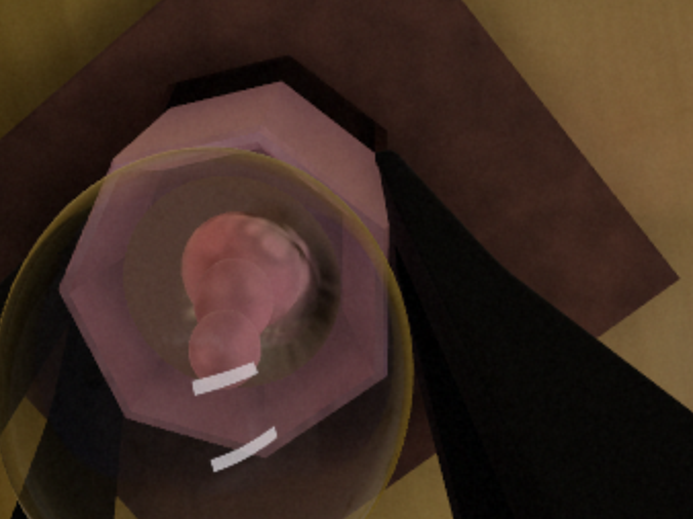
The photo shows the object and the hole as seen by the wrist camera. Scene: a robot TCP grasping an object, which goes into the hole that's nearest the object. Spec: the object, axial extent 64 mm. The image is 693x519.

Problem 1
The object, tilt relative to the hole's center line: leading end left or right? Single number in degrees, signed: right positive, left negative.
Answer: 5
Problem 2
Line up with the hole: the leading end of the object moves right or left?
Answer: Right
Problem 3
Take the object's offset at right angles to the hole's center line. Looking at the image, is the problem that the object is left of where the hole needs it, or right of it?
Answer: It's left of it.
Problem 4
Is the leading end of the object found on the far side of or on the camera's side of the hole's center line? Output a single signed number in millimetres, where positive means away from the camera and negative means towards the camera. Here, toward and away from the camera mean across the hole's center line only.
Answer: 2.4
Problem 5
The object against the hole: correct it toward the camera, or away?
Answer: toward the camera
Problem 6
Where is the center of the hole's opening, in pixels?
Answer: x=259, y=193
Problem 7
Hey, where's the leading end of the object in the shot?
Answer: x=254, y=209
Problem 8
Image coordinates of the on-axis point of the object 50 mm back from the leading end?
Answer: x=197, y=366
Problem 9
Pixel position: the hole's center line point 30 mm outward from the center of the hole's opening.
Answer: x=257, y=254
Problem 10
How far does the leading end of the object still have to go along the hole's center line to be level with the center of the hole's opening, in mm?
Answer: 2.4 mm
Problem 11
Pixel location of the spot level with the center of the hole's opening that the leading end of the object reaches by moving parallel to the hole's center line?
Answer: x=254, y=205
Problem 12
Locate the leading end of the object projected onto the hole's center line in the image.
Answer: x=259, y=196
